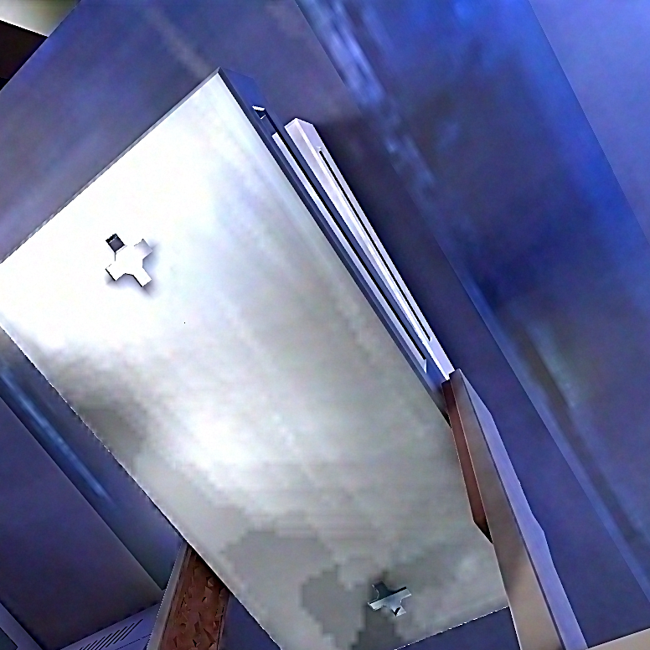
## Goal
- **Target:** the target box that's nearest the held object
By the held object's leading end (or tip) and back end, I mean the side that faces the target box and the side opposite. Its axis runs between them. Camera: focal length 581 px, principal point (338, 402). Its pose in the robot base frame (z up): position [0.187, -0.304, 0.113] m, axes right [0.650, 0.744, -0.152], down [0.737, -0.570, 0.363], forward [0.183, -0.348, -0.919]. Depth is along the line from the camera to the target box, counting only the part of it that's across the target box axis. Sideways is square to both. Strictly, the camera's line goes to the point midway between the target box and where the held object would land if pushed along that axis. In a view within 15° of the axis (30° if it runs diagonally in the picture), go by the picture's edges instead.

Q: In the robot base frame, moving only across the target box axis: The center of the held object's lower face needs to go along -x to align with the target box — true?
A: No
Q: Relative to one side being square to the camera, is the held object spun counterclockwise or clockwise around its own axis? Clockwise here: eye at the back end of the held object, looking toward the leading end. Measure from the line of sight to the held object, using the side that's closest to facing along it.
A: Clockwise
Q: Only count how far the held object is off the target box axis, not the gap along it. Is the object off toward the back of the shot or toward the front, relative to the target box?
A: Toward the front
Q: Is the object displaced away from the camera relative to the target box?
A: No
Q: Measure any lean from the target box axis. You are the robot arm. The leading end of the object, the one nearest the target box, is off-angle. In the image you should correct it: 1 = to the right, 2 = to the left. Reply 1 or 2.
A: 1
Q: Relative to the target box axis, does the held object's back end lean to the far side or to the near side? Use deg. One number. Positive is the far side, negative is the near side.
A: 1.8
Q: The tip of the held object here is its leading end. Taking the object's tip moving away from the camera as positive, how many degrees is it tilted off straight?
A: -1.8°
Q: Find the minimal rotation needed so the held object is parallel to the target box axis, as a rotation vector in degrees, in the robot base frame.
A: [-1, -2, 0]
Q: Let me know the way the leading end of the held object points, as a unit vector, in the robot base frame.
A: [-0.04, 0.02, -1.00]
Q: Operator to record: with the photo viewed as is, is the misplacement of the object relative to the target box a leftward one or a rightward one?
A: Leftward
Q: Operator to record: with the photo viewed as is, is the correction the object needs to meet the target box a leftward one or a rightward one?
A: Rightward
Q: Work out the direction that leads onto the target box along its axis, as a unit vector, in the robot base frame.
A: [0.00, 0.00, -1.00]
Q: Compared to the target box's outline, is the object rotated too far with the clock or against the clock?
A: against
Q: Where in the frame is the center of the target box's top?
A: (314, 396)
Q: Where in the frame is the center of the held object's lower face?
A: (294, 404)
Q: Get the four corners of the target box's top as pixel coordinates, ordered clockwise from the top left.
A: (88, 270), (295, 115), (530, 518), (328, 601)
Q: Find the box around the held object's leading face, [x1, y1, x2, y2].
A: [29, 78, 543, 624]
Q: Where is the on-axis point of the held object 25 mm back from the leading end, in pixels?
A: (276, 440)
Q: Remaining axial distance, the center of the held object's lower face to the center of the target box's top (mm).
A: 26.4 mm
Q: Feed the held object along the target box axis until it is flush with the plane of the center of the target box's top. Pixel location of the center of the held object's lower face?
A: (310, 378)
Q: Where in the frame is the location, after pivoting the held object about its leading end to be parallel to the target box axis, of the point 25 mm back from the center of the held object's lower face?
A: (275, 436)
